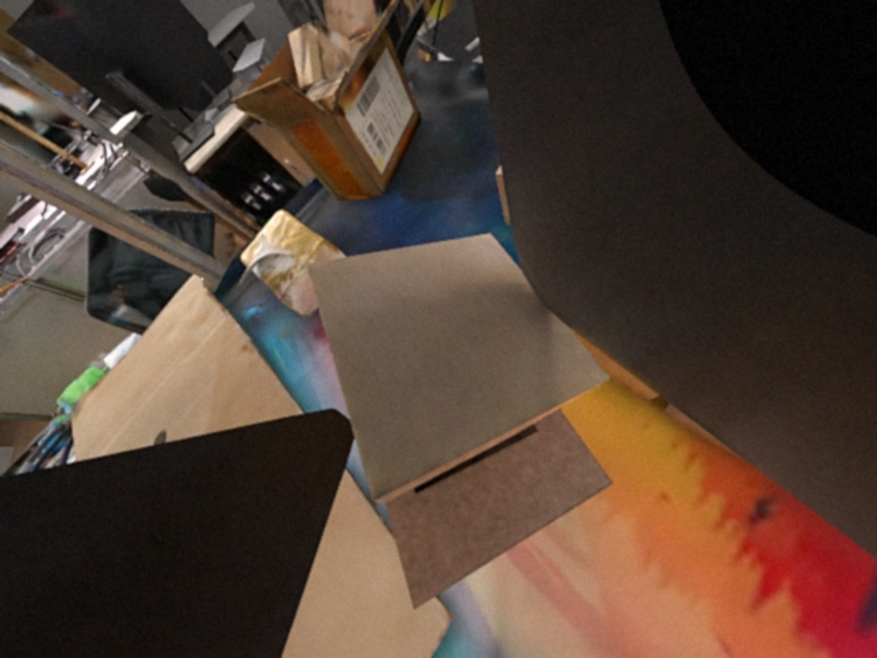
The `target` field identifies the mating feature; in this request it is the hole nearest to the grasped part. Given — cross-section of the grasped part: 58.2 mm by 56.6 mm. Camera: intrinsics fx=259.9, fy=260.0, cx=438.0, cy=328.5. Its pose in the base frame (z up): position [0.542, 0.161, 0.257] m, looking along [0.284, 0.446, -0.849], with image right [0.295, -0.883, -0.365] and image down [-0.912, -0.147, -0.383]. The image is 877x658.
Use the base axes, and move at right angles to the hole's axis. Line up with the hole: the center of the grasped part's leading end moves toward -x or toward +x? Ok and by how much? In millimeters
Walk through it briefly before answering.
Move to the right ≈ 12.1 mm, along [0.21, -0.90, -0.37]
Move further from the camera ≈ 5.0 mm, along [0.93, 0.31, -0.22]
x: 12.1 × 0.21 + 5.0 × 0.93 = 7.2 mm
=> 7.2 mm +x

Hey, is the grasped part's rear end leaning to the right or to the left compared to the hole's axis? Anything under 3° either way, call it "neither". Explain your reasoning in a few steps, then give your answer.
Leading end at (424, 399)
50 mm back along its center line: (446, 338)
If it were straight, that would be at (422, 334)
The difference has a component of 24.1 px to the right
At about 3.59 px/mm, that's 24.1 / 3.59 = 6.7 mm
Its rear end leans asin(6.7 / 50) = 8° that way, so its leading end points to the left
=> Right

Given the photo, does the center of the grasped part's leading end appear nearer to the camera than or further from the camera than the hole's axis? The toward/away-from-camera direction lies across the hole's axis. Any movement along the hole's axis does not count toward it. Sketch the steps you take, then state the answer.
Leading end at (424, 399), hole at (451, 399)
Gap along the axis ≈ 10.1 mm
Pushed straight in, it lands at (425, 407)
Its miss has a component of 10.4 px nearer to the camera
Scale that way ≈ 2.08 px/mm
Offset = 10.4 / 2.08 = 5.0 mm
=> Nearer

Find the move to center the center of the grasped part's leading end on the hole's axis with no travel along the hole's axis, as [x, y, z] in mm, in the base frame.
[7.2, -9.4, -5.6]

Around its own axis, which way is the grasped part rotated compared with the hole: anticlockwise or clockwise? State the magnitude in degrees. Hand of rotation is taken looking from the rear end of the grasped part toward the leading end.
1° anticlockwise

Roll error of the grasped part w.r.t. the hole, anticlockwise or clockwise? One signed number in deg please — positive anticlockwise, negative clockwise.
1

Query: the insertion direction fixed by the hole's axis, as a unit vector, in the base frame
[-0.31, 0.30, -0.90]

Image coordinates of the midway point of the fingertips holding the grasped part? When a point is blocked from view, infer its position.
(427, 358)

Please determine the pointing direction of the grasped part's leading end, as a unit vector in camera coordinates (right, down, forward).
[-0.16, 0.56, 0.81]

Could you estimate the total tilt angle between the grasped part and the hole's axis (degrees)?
8
